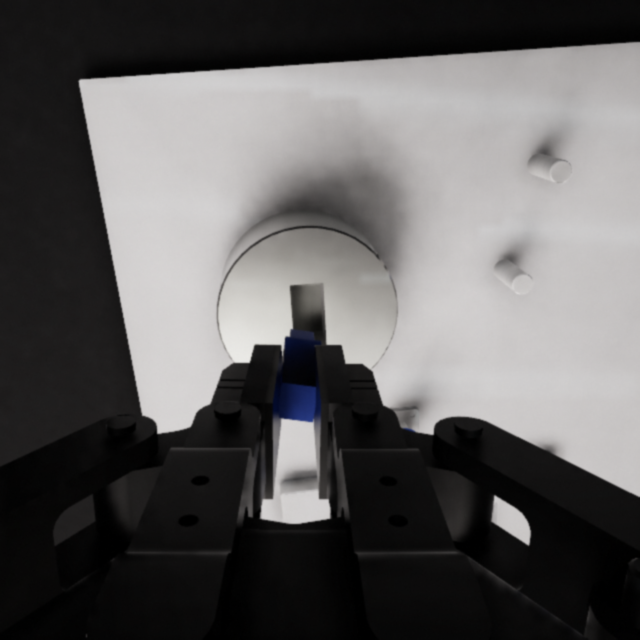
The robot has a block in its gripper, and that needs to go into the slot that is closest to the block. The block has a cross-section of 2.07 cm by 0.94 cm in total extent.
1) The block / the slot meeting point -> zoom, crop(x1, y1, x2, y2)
crop(200, 240, 400, 440)
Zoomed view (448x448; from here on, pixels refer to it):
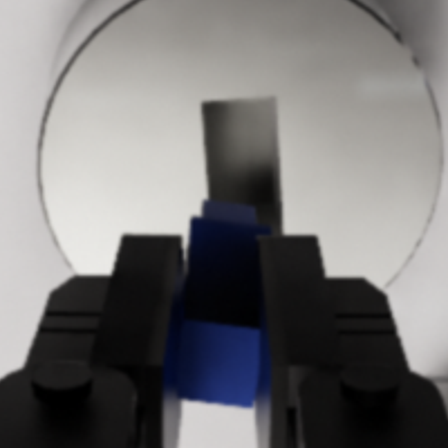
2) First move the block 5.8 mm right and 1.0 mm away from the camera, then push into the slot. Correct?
No. Swing the block's tail end 3° right and 2° away from the camera, pivoting on its leading end. Turn it 12° counterclockwise, as seen from its tail end. Then make that move, and push it straight in.
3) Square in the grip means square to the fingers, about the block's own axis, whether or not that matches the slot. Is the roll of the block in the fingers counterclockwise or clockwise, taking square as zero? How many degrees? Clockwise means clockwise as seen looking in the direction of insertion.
Clockwise, 8°
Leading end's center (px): (218, 269)
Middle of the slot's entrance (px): (243, 170)
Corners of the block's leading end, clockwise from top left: (202, 199), (255, 206), (233, 337), (182, 331)
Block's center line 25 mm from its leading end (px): (218, 360)
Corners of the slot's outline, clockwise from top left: (200, 101), (276, 95), (283, 236), (211, 242)
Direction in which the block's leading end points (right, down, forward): [-0.04, -0.33, 0.94]
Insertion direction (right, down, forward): [-0.10, -0.36, 0.93]
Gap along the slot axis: 34.8 mm
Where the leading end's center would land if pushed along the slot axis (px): (203, 171)
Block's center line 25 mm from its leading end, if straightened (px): (232, 366)
